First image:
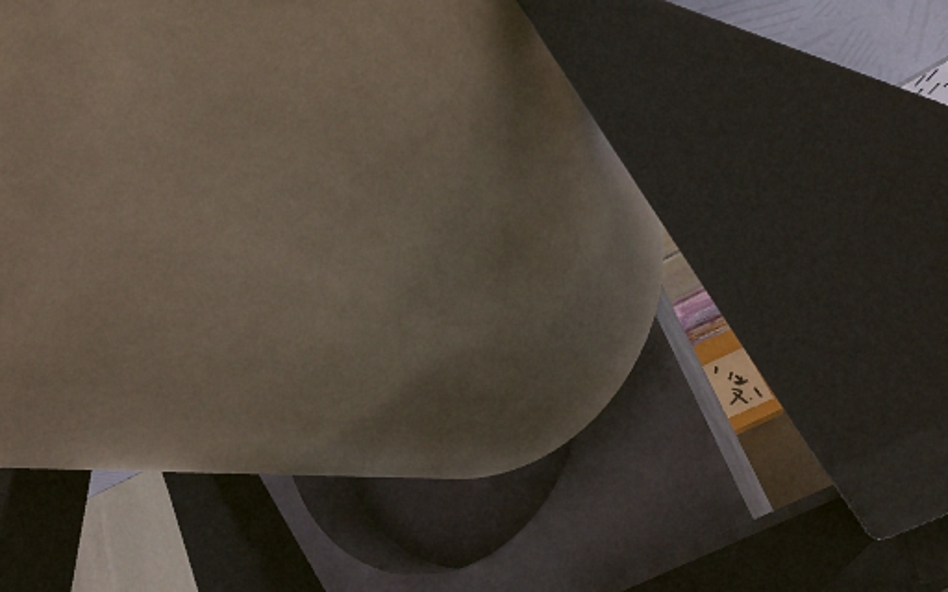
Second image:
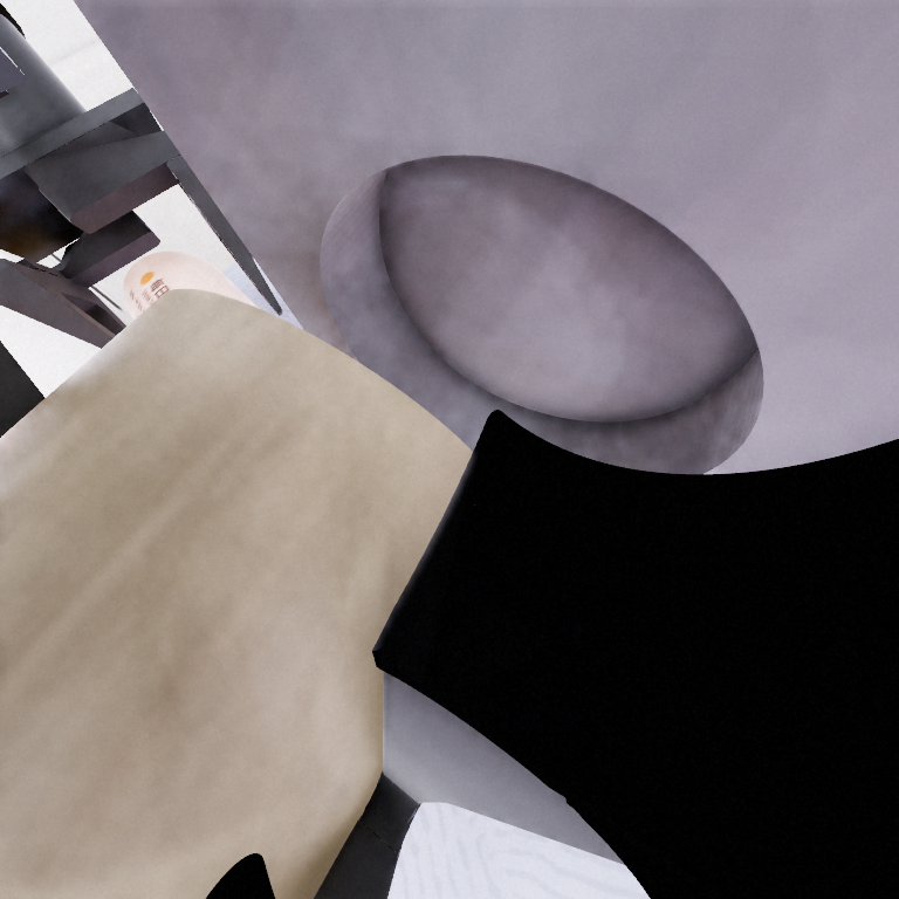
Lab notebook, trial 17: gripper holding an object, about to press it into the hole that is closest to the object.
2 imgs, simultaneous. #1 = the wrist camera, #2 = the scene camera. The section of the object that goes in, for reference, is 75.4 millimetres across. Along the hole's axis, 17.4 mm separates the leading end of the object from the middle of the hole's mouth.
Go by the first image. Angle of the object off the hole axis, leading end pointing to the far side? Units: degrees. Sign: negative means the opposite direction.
+1
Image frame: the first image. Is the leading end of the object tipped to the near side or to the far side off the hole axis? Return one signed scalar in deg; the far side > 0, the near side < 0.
+1
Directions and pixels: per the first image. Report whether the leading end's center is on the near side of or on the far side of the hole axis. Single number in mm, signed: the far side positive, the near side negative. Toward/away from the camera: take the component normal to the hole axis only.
-14.7
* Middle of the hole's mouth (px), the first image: (415, 386)
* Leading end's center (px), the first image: (468, 275)
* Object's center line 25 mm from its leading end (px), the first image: (389, 233)
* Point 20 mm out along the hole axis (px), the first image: (357, 371)
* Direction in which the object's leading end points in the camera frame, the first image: [0.50, 0.24, 0.83]
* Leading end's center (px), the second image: (350, 429)
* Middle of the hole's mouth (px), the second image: (497, 390)
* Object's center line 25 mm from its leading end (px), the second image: (281, 531)
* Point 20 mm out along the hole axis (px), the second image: (451, 478)
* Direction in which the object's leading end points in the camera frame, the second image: [0.46, -0.83, 0.32]
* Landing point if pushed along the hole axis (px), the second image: (390, 370)
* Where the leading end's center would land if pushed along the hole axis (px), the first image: (511, 297)
